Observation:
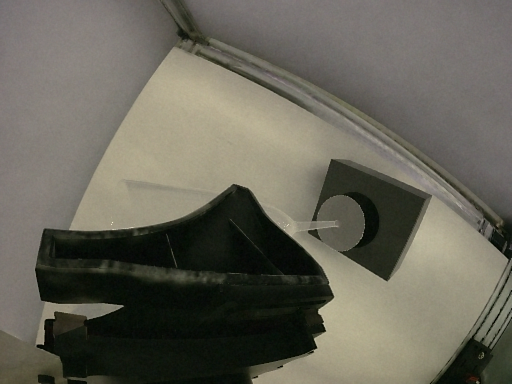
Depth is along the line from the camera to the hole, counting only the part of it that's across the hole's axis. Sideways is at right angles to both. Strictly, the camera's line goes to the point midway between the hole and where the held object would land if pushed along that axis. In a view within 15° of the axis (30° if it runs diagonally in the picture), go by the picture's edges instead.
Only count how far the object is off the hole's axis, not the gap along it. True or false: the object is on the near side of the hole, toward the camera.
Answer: False
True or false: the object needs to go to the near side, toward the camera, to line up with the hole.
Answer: True
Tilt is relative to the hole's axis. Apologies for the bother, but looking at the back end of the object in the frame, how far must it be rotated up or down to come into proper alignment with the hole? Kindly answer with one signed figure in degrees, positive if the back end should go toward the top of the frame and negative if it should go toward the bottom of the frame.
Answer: -7°
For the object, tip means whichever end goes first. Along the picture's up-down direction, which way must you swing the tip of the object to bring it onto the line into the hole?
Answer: Upward
